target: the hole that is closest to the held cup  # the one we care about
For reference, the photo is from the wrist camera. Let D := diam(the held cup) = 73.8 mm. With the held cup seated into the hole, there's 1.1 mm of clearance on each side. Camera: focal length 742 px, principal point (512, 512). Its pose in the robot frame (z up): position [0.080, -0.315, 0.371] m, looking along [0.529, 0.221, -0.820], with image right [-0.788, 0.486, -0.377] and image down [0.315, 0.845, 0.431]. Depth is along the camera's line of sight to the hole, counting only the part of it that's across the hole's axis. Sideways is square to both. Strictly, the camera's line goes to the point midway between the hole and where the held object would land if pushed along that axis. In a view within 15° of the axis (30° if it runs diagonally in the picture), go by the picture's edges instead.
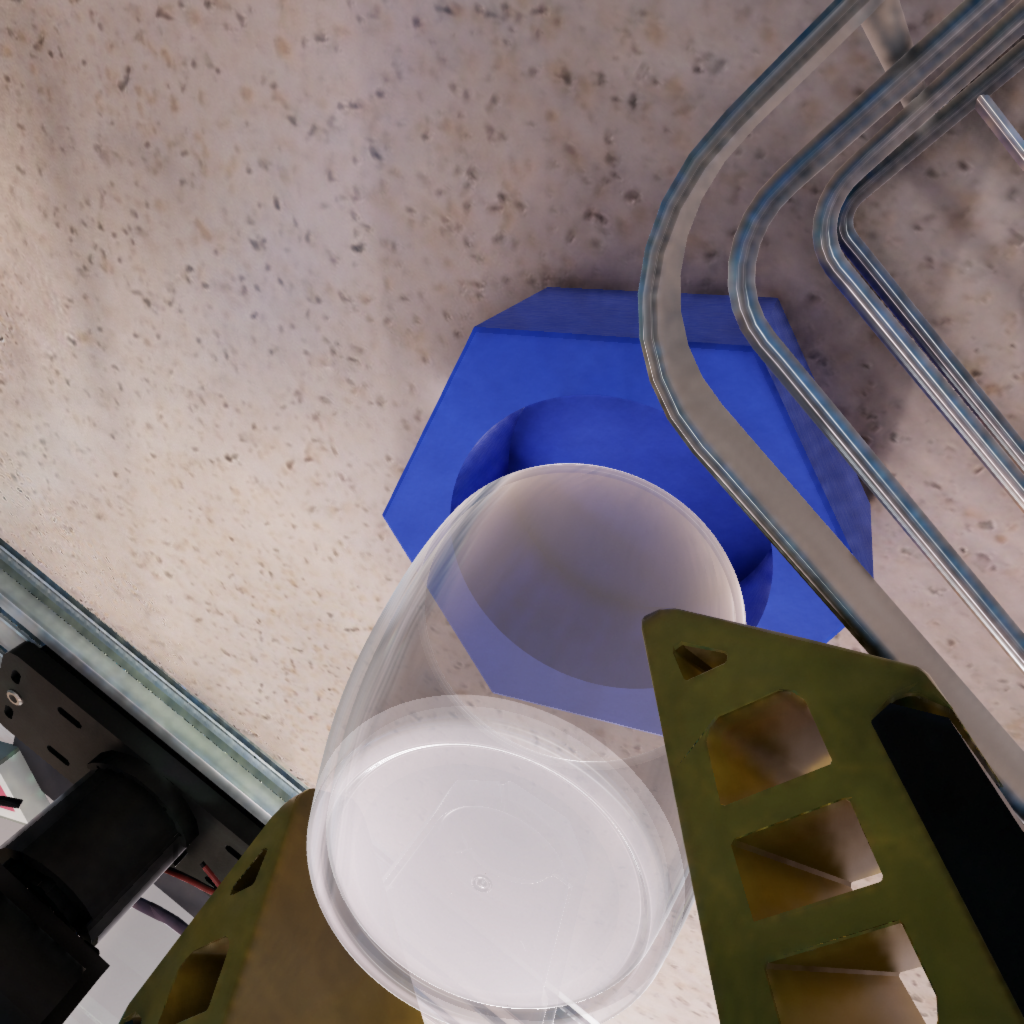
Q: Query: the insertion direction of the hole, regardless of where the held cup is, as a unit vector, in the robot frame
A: [0.00, 0.00, -1.00]

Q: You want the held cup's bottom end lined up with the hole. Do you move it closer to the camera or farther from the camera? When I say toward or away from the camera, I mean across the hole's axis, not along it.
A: Closer

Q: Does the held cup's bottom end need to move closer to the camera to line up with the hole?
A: Yes

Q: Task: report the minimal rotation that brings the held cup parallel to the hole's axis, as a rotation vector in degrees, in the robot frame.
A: [-5, 13, 0]

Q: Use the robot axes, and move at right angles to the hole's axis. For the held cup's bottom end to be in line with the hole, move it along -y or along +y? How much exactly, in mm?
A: 9 mm -y

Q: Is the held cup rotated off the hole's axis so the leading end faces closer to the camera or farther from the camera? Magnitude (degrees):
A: 14° farther

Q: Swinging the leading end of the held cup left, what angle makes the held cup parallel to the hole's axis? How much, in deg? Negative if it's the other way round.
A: -4

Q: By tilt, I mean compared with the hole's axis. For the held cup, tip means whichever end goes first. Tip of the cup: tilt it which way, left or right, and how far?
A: 4° to the right

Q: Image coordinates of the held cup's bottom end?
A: (573, 623)

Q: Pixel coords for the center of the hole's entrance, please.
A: (598, 554)

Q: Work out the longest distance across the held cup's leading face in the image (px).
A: 332

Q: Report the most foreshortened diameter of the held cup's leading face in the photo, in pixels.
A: 298

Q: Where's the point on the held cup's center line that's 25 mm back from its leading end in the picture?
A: (554, 677)

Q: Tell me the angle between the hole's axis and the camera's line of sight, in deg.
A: 34

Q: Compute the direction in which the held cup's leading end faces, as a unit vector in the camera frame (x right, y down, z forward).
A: [0.23, -0.27, 0.94]

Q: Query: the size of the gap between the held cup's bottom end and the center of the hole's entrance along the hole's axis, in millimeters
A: 12

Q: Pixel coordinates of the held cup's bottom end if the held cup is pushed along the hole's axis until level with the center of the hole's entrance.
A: (590, 594)

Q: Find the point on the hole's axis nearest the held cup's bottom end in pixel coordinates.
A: (582, 581)
